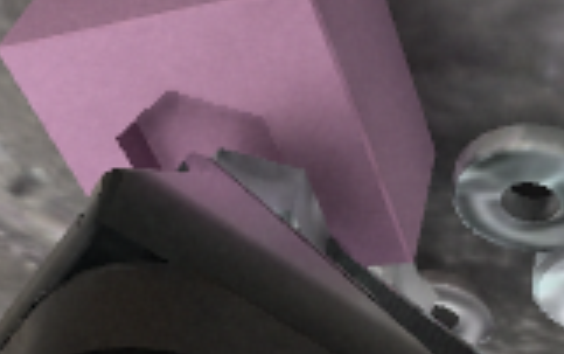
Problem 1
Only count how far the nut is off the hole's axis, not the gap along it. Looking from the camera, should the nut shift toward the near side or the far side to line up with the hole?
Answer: Near side
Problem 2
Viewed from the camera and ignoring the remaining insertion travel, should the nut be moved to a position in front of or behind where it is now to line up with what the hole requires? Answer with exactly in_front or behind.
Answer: in_front
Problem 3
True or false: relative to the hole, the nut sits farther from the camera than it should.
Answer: True
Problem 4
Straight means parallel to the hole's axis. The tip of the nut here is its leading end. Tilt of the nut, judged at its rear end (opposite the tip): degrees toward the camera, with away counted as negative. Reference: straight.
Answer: 5°
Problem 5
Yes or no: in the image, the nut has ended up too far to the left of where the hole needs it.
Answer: No
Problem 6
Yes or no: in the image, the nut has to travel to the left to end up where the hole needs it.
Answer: Yes
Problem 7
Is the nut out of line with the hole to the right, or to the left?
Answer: right
